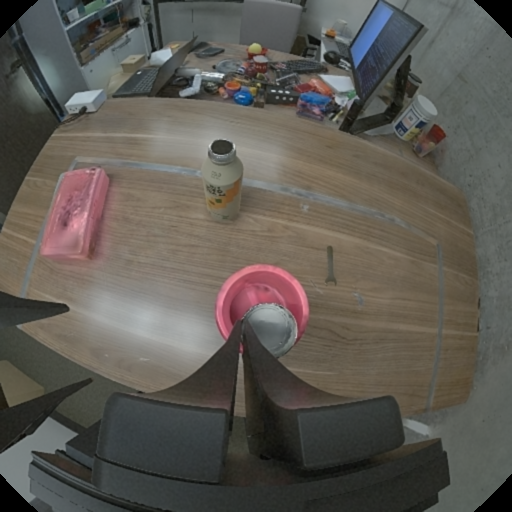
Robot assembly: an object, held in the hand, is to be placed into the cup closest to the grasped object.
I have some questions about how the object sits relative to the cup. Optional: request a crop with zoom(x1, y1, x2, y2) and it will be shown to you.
zoom(190, 240, 380, 430)
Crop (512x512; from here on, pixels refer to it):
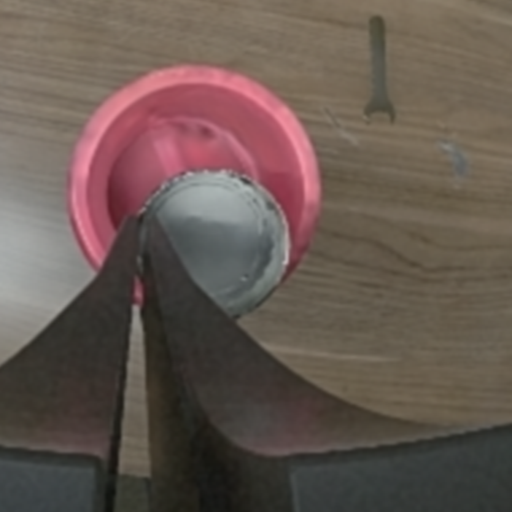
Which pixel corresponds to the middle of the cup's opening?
[198, 190]
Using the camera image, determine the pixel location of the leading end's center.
[204, 239]
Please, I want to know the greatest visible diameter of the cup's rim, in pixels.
218
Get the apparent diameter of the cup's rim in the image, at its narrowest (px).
215
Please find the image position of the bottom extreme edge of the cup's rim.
[198, 300]
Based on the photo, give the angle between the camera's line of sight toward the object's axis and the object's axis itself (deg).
11.3
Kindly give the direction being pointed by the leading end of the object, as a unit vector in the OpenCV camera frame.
[-0.09, 0.16, 0.98]
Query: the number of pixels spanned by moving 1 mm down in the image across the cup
3.7
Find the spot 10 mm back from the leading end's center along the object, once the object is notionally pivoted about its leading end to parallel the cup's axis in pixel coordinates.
[210, 240]
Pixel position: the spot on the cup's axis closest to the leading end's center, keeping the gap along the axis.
[202, 190]
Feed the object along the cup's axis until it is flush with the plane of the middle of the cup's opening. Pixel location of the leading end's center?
[201, 238]
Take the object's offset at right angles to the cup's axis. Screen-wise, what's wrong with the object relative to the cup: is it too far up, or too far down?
It's too far down on the screen.
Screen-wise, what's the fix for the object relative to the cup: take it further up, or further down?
Take it further up on the screen.
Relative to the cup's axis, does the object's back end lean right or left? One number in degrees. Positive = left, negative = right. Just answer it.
1.3
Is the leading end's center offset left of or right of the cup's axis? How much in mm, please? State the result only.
1 mm right
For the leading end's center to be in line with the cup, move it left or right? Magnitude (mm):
1 mm left
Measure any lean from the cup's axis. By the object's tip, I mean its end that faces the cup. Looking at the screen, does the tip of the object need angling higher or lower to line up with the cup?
Lower
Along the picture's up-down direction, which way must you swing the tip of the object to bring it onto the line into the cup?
Downward
